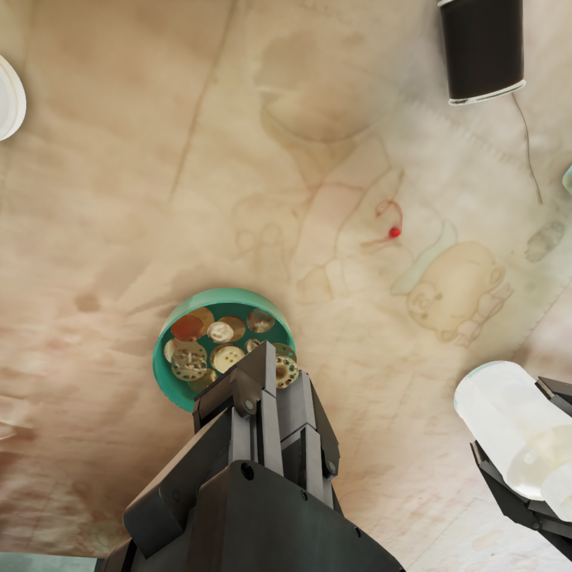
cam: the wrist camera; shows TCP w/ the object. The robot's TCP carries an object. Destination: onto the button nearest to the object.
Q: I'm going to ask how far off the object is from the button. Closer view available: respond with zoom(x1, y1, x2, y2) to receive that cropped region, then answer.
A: zoom(210, 300, 310, 400)
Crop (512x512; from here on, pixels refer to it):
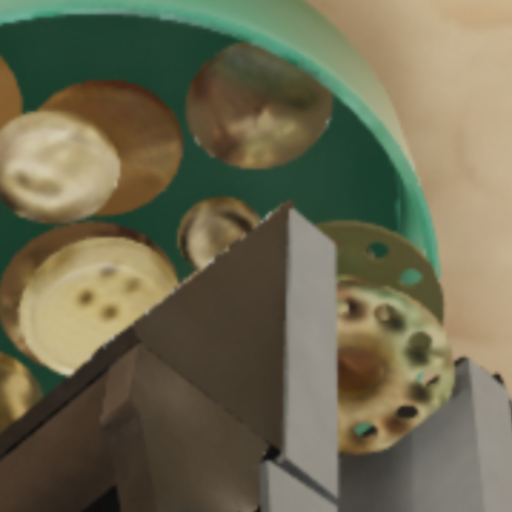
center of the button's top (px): (260, 109)
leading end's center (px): (345, 303)
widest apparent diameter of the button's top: 148 px
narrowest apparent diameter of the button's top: 126 px
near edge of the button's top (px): (246, 45)
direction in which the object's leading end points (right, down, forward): [-0.03, -0.44, 0.90]
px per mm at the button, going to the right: 8.3
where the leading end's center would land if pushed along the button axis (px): (299, 108)
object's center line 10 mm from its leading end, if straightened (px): (360, 363)
